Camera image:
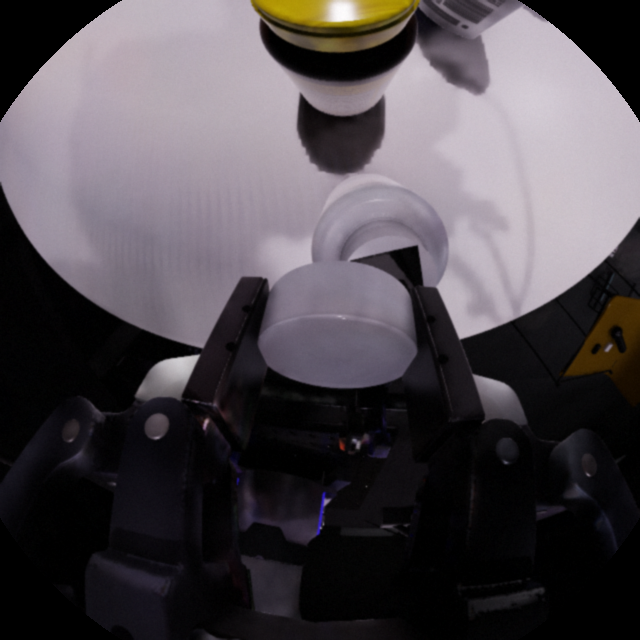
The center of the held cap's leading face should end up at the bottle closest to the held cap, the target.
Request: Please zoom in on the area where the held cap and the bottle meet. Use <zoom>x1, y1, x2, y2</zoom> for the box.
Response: <zoom>180, 160, 500, 480</zoom>
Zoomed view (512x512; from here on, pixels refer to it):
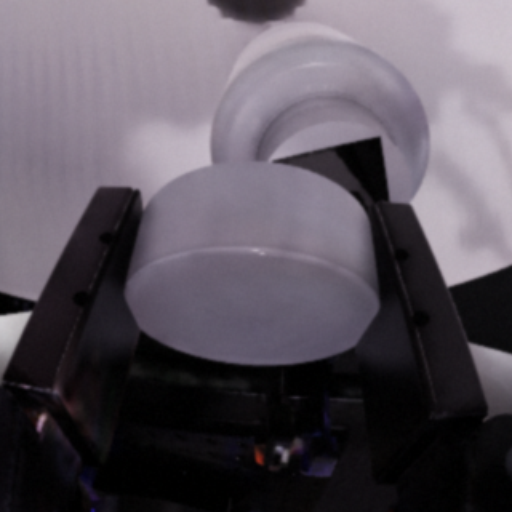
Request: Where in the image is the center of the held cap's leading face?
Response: (255, 246)
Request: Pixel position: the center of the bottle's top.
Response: (336, 196)
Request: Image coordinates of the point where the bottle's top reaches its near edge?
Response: (330, 121)
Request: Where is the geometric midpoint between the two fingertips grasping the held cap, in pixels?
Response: (254, 240)
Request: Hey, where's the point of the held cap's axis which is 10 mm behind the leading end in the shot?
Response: (252, 298)
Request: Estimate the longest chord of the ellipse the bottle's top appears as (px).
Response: 153 px
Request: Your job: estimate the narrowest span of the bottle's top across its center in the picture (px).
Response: 136 px
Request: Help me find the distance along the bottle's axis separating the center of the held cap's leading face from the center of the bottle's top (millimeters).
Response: 14 mm
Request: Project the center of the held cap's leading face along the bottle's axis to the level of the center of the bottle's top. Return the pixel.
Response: (257, 205)
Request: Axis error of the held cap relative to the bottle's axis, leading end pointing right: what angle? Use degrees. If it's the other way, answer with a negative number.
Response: 4
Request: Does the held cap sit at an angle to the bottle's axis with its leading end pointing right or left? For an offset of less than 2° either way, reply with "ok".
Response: right
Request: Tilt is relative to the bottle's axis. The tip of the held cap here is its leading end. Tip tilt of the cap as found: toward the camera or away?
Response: As found, the tip is tilted 20° toward the camera.
